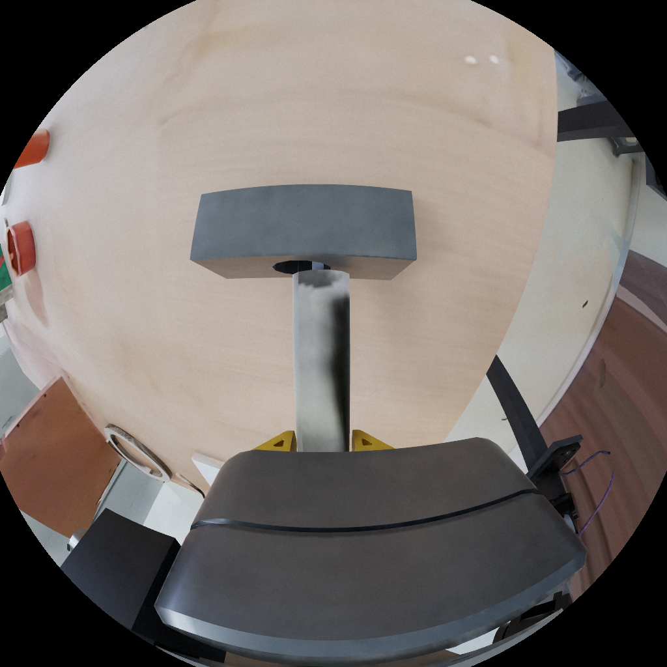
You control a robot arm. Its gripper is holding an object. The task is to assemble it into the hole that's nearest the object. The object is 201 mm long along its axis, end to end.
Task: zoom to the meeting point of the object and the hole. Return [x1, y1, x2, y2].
[170, 220, 450, 500]
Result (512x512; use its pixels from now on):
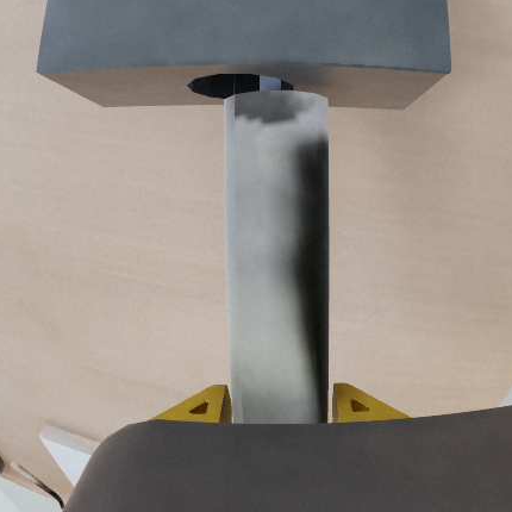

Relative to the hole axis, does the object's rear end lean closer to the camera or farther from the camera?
Farther

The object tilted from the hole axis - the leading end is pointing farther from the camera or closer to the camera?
Closer

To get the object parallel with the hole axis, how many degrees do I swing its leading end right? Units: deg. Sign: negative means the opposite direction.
1

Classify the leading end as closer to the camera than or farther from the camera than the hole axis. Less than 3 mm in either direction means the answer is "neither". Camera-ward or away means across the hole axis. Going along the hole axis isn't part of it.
Closer

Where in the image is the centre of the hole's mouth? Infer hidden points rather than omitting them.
x=240, y=88

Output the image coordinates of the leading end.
x=276, y=100

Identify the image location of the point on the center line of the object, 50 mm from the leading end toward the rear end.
x=274, y=293

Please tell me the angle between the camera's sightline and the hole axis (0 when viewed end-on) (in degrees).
76 deg

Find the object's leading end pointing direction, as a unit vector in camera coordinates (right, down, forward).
[0.01, -1.00, -0.04]

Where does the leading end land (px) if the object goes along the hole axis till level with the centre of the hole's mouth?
x=276, y=85

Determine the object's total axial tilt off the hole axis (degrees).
2 deg
